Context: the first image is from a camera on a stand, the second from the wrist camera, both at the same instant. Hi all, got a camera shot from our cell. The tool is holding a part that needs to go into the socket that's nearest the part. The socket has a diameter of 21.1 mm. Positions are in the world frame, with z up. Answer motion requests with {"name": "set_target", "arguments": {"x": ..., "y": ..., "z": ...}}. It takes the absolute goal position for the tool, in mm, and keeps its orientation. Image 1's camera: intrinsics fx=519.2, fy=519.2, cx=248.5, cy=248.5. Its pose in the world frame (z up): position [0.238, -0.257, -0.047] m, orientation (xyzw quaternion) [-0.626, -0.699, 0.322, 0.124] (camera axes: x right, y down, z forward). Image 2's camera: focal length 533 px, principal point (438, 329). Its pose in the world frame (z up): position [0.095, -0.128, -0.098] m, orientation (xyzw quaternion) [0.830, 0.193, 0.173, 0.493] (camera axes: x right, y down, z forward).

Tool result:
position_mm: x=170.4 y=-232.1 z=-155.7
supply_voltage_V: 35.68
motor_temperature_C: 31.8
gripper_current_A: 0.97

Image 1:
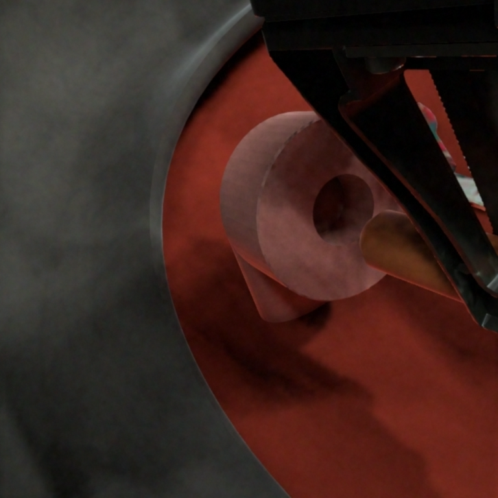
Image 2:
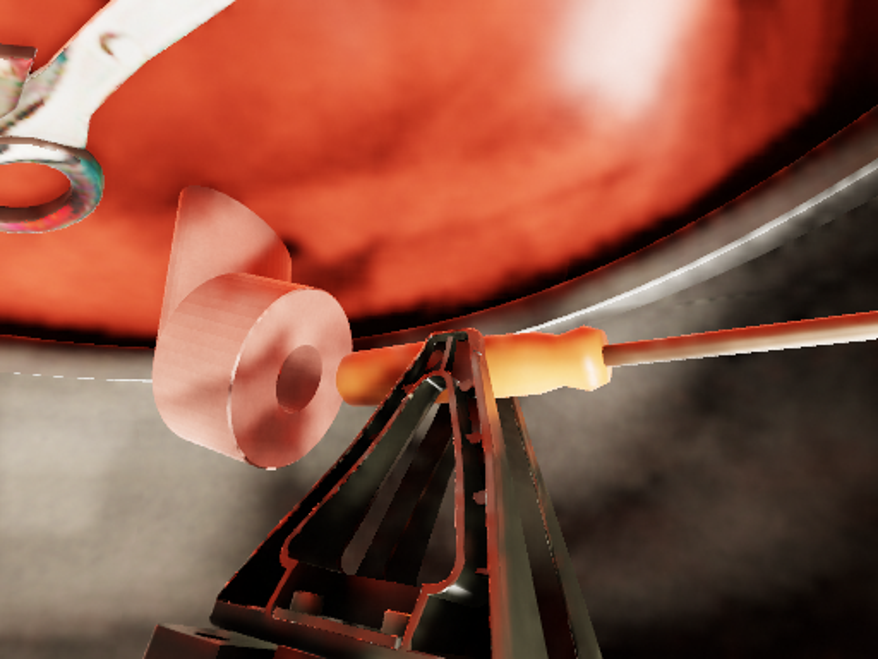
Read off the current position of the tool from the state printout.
x=170.4 y=-232.1 z=-155.7

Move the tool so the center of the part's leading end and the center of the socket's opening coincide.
{"name": "set_target", "arguments": {"x": 159.3, "y": -239.8, "z": -158.0}}

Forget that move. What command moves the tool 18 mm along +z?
{"name": "set_target", "arguments": {"x": 170.4, "y": -232.1, "z": -137.7}}
